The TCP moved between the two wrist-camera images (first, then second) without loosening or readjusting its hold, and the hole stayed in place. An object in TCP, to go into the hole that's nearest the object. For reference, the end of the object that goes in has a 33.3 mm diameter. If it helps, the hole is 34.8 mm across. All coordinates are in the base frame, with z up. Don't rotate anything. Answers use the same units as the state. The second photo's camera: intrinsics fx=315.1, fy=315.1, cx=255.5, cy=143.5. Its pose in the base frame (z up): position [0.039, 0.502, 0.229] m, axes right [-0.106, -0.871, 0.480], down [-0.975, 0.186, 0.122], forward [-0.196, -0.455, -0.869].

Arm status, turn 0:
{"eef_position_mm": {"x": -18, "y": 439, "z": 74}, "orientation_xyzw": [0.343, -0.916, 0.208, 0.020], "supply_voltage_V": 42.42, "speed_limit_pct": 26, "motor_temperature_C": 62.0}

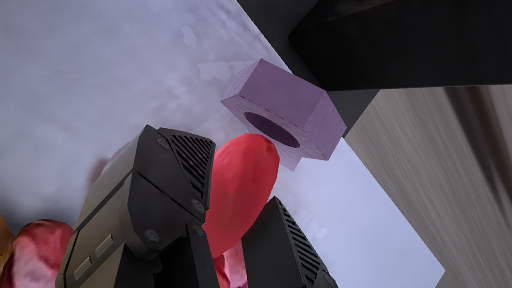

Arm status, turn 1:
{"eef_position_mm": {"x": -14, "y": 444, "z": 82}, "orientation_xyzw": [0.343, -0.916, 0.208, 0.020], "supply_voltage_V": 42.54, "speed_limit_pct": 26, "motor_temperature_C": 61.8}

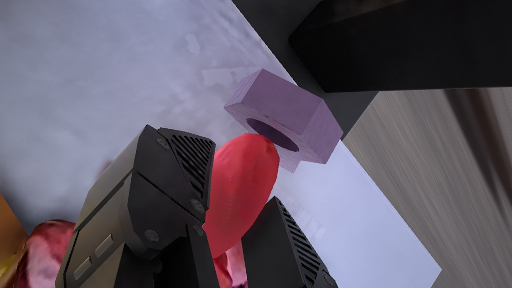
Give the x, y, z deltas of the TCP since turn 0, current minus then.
{"x": 4, "y": 5, "z": 8}
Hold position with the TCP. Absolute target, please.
{"x": -14, "y": 444, "z": 82}
